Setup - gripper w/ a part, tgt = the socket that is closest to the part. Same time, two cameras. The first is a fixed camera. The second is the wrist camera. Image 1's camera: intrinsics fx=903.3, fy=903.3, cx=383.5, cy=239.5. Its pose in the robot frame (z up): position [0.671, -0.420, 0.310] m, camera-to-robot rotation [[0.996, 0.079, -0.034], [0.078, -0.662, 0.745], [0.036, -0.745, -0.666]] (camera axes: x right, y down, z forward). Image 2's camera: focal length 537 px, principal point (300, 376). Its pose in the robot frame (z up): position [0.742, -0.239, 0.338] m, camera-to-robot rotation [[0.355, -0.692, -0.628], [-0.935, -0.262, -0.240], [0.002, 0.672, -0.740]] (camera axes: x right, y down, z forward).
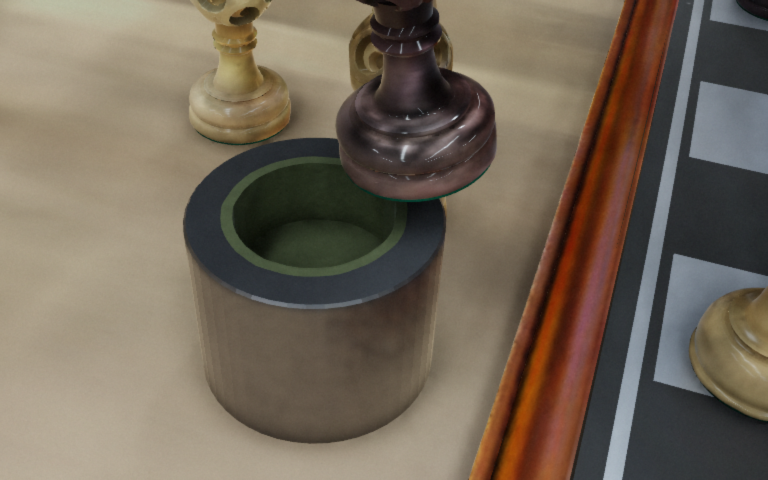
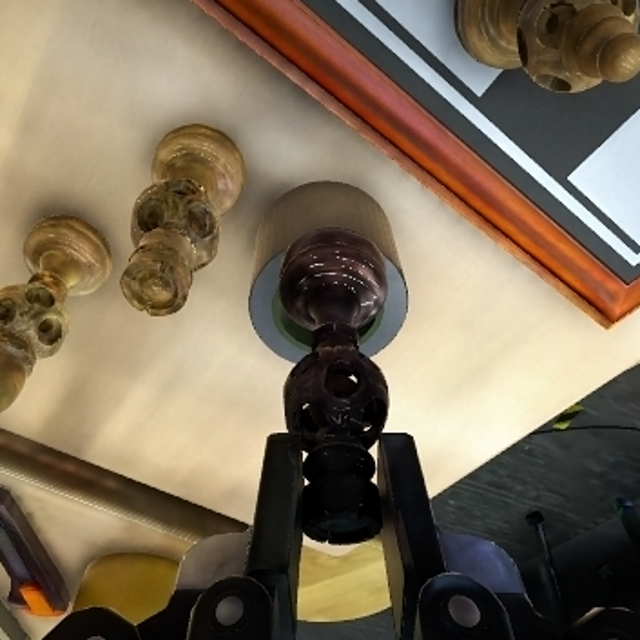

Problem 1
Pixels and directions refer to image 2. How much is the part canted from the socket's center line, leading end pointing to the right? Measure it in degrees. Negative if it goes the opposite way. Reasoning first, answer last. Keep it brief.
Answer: Leading end at (332, 271)
50 mm back along its center line: (338, 417)
If it were straight, that would be at (343, 395)
The difference has a component of 6.3 px to the left
At about 4.56 px/mm, that's 6.3 / 4.56 = 1.4 mm
Its back end leans asin(1.4 / 50) = 2° that way, so its leading end points to the right
=> 2
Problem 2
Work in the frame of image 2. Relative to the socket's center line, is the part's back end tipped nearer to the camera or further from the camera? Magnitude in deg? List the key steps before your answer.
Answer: Leading end at (332, 271)
50 mm back along its center line: (338, 417)
If it were straight, that would be at (343, 395)
The difference has a component of 23.5 px further from the camera
At about 3.2 px/mm, that's 23.5 / 3.2 = 7.3 mm
Its back end leans asin(7.3 / 50) = 8° that way, so its leading end points nearer to the camera
=> 8 degrees further
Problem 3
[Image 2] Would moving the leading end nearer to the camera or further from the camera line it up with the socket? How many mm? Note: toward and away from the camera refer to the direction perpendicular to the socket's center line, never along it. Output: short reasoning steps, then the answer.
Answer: Image 2: leading end at (332, 271), socket at (328, 310)
Image 1: leading end at (419, 152), socket at (315, 212)
Let g be the gap along the axis, d the offset away from image 2's camera, and s the offset to the right in image 2
s ≈ 2.1 mm
In image 2 it looks -10.6 mm out along the axis: 0.58 g + 0.82 d - 0.01 s = -10.6
In image 1 it looks 11.4 mm out along the axis: 0.77 g - 0.2 d - 0.61 s = 11.4
Solving: g = 11.1 mm, d = -20.7 mm
=> 20.7 mm further
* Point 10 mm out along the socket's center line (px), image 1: (315, 172)
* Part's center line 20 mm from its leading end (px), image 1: (410, 65)
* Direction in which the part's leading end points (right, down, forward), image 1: [0.11, 0.72, 0.68]
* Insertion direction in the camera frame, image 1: [-0.04, 0.75, 0.67]
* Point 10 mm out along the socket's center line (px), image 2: (329, 328)
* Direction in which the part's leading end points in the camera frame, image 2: [0.01, -0.78, 0.63]
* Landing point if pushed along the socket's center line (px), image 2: (330, 252)
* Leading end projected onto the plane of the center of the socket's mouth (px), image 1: (416, 196)
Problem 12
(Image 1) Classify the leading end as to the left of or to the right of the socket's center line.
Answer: Right
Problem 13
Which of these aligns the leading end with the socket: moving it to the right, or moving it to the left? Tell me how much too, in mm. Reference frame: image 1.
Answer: 20.1 mm left
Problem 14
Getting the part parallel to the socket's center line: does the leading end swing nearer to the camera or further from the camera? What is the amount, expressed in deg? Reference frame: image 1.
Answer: 2 degrees nearer
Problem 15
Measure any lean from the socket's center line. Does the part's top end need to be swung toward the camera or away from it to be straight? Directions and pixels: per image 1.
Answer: The top end needs to be swung away from the camera.
